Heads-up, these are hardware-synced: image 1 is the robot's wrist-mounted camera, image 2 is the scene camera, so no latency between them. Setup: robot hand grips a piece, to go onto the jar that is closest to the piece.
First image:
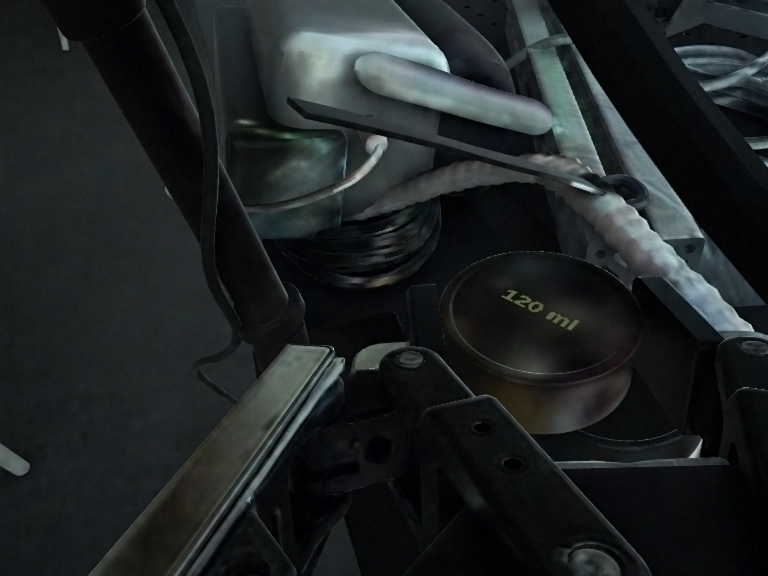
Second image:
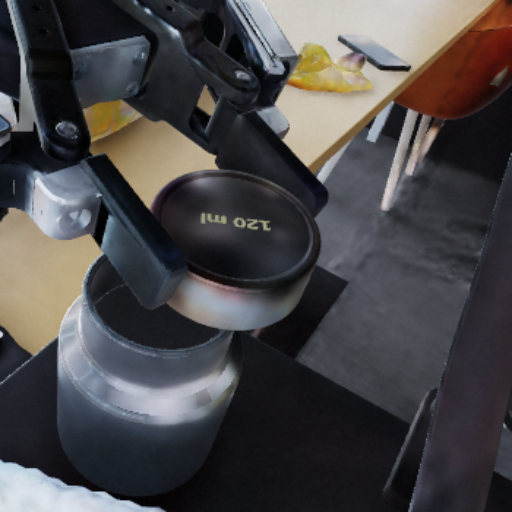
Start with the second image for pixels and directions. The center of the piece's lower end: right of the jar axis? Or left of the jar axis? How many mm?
Right, 15.4 mm
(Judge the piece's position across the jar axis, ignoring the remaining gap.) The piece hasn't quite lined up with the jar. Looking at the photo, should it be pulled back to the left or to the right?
It should be pulled back to the left.
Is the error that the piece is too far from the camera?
Yes
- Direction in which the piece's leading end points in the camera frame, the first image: [0.03, 0.79, 0.61]
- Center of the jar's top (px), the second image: [163, 289]
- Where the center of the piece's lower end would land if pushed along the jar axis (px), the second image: [222, 273]
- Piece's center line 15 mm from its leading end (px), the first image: [538, 313]
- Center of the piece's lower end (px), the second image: [224, 265]
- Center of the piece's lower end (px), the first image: [532, 358]
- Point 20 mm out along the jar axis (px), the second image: [174, 232]
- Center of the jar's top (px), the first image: [616, 370]
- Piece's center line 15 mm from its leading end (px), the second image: [234, 226]
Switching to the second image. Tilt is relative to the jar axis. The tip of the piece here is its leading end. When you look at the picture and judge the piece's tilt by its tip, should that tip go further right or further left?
The tip should go further left.
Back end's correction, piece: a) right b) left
a
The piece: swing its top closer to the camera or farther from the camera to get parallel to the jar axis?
Farther
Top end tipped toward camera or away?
toward
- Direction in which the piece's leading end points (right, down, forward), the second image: [-0.12, 0.64, 0.76]
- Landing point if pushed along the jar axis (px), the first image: [532, 366]
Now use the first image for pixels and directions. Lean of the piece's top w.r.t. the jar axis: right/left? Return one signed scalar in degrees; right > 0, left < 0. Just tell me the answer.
4
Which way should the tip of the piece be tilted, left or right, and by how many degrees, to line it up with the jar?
Right, 4 degrees
